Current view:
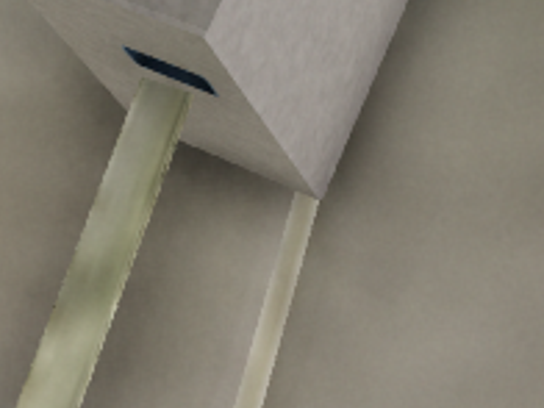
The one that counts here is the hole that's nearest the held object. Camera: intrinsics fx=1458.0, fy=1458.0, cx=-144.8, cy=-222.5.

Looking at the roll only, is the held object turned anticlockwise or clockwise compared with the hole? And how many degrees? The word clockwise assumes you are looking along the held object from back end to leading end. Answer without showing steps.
4 degrees clockwise

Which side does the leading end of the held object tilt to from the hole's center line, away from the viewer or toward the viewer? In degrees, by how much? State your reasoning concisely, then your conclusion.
If it were straight, the held object would be seen about 78° from end-on
It's seen about 79° from end-on
Its back end leans 79 - 78 = 1° away from the viewer, so its leading end points toward the viewer
=> 1 degree toward

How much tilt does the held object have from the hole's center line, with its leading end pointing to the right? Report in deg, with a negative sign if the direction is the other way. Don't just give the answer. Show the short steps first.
Leading end at (167, 86)
20 mm back along its center line: (91, 289)
If it were straight, that would be at (73, 280)
The difference has a component of 19.9 px to the right
At about 11.47 px/mm, that's 19.9 / 11.47 = 1.7 mm
Its back end leans asin(1.7 / 20) = 5° that way, so its leading end points to the left
=> -5
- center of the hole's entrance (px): (169, 70)
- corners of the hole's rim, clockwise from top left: (121, 45), (203, 77), (217, 96), (137, 64)
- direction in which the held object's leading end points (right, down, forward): [0.41, -0.86, 0.30]
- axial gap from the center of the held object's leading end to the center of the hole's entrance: 1.4 mm
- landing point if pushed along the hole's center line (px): (174, 73)
